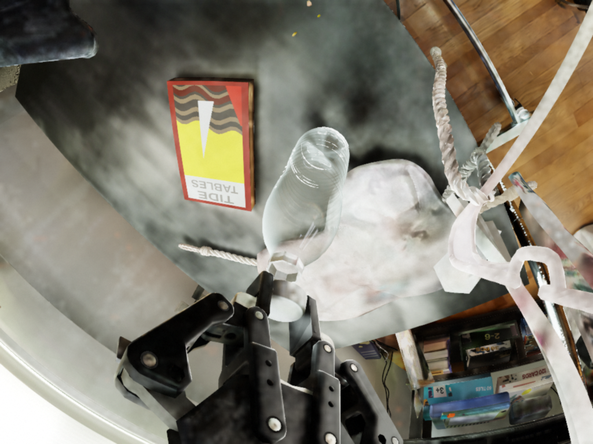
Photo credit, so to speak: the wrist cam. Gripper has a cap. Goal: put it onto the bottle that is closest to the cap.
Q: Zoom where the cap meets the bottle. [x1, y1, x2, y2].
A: [240, 240, 340, 340]
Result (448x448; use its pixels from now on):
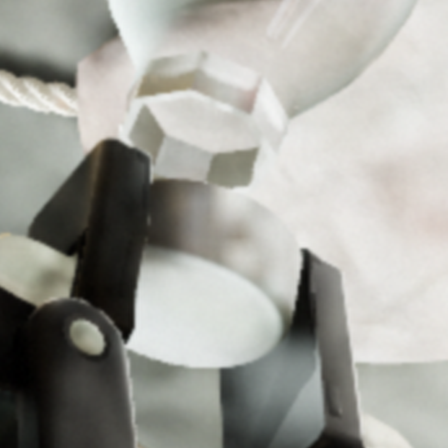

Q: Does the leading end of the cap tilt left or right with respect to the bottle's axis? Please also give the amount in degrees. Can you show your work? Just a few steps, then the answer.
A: Leading end at (197, 244)
10 mm back along its center line: (183, 303)
If it were straight, that would be at (179, 301)
The difference has a component of 4.6 px right
At about 7.41 px/mm, that's 4.6 / 7.41 = 0.6 mm
Its tail end leans asin(0.6 / 10) = 3° that way, so its leading end points left
=> 3° left

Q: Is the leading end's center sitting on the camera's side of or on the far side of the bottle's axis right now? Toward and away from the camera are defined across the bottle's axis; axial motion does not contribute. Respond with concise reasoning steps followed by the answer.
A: Leading end at (197, 244), bottle at (196, 146)
Gap along the axis ≈ 18.9 mm
Pushed straight on, it lands at (228, 146)
Its miss has a component of 9.8 px towards the camera
Scale that way ≈ 4.24 px/mm
Offset = 9.8 / 4.24 = 2.3 mm
=> Camera's side
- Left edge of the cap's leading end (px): (94, 216)
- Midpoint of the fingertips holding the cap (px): (186, 244)
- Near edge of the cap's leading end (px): (218, 183)
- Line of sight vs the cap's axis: 55°
